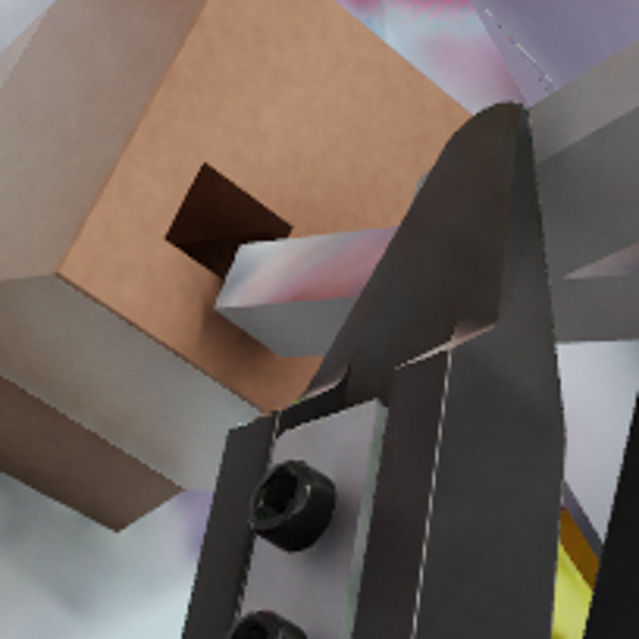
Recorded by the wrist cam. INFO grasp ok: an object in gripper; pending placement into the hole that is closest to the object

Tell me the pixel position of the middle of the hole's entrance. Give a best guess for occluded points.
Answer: (230, 232)
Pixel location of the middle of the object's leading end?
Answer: (260, 301)
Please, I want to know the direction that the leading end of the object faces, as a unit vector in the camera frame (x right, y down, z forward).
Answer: [-0.73, 0.13, 0.67]
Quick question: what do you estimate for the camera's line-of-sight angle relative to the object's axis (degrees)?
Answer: 41
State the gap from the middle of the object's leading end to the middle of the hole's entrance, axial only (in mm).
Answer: 3
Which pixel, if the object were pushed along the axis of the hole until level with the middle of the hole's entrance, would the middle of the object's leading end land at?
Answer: (247, 302)
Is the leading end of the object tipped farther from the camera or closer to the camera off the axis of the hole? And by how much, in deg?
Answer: 8° closer
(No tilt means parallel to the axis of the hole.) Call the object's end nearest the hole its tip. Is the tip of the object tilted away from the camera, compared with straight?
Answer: No
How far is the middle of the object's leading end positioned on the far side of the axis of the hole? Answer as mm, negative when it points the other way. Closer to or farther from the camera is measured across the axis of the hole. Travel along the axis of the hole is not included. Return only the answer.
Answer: 1
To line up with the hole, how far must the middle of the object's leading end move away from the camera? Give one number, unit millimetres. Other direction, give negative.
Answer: -1
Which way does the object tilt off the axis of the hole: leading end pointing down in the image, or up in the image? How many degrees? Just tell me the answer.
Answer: 1° up
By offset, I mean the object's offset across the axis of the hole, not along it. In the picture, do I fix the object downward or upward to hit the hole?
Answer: Fix it upward in the picture.
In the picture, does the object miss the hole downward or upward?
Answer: It misses downward in the picture.
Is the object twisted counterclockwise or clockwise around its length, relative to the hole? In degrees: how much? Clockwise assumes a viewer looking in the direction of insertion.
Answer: 1° counterclockwise
